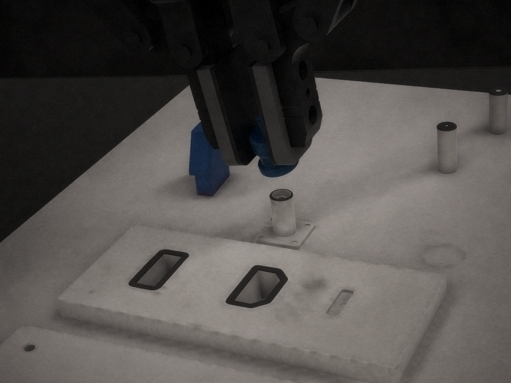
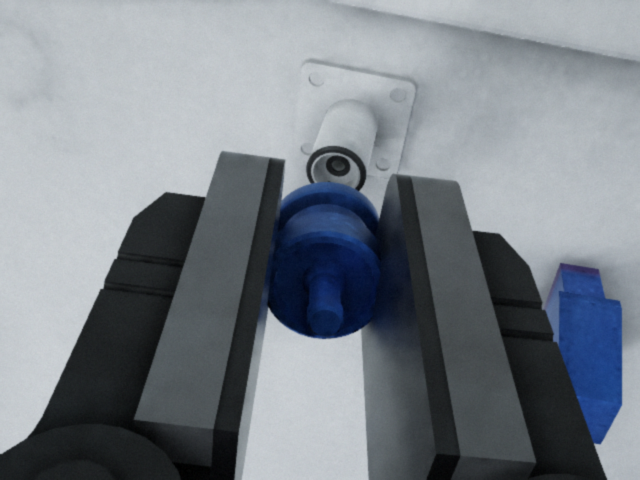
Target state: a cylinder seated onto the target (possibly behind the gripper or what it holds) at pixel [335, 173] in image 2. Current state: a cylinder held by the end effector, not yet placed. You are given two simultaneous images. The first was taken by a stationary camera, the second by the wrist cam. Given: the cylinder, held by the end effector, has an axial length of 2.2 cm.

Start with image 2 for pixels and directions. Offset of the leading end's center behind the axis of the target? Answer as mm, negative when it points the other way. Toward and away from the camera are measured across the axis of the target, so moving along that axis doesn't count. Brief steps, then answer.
Image 2: leading end at (324,231), target at (335,173)
Image 1: leading end at (280,165), target at (281,194)
Let g be the gap along the axis, d the offset away from image 2's camera, and s the offset to the right in image 2
s ≈ 0.8 mm
In image 2 it looks 7.5 mm out along the axis: 0.54 g + 0.84 d - 0.01 s = 7.5
In image 1 it looks 10.1 mm out along the axis: 0.88 g + 0.4 d + 0.25 s = 10.1
Solving: g = 10.2 mm, d = 2.4 mm
Answer: 2.4

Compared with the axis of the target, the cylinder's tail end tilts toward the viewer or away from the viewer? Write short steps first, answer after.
Leading end at (324,231)
20 mm back along its center line: (325,311)
If it were straight, that would be at (292,342)
The difference has a component of 34.1 px toward the viewer
At about 6.76 px/mm, that's 34.1 / 6.76 = 5.0 mm
Its tail end leans asin(5.0 / 20) = 14° that way, so its leading end points away from the viewer
Answer: toward

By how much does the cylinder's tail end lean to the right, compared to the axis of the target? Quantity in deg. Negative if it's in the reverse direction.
7

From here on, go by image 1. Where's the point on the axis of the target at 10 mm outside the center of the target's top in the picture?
(278,169)

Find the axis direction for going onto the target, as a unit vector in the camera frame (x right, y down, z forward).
[0.09, 0.88, 0.47]

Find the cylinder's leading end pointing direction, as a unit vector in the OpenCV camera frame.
[0.32, 0.75, 0.58]

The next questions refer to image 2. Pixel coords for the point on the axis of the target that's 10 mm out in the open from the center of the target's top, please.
(323,215)

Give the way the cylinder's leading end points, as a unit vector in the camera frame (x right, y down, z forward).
[0.00, -0.42, 0.91]

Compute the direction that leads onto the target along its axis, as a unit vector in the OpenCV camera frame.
[0.18, -0.60, 0.78]

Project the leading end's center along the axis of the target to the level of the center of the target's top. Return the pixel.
(337,189)

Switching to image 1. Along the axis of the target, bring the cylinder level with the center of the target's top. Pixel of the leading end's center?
(282,190)

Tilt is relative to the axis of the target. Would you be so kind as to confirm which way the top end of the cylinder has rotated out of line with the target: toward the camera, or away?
Toward

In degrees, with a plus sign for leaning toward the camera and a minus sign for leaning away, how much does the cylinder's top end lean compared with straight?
+9°
